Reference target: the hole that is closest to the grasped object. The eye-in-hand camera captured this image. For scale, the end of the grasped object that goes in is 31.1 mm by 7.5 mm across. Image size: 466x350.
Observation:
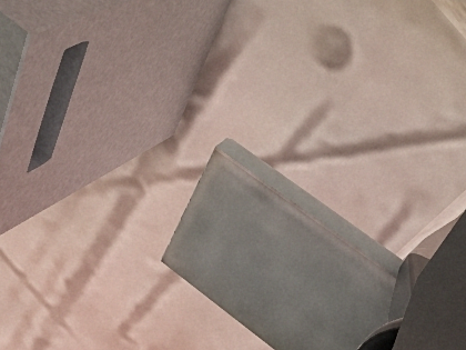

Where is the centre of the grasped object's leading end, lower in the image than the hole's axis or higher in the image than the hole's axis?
Higher

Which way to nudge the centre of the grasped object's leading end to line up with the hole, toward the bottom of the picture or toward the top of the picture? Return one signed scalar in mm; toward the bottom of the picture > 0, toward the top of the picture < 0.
2.3

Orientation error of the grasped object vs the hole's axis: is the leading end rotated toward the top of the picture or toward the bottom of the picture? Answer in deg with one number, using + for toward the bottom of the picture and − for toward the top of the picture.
1

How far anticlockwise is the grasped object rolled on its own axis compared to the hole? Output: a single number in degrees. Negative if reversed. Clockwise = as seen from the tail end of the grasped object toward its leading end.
-3

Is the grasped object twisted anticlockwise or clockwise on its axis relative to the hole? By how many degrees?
Clockwise, 3 deg

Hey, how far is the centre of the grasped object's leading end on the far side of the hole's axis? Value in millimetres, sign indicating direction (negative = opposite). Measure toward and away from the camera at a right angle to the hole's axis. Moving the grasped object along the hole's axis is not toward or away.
2.3

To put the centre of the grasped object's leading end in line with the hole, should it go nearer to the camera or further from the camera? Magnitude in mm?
Nearer, 2.3 mm
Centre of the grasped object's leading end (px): (193, 199)
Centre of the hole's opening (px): (56, 109)
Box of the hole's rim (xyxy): [27, 41, 86, 172]
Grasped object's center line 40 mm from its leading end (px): (350, 315)
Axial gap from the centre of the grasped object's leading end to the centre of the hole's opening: 33.5 mm
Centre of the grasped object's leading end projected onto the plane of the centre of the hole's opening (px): (67, 102)
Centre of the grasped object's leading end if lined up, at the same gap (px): (183, 207)
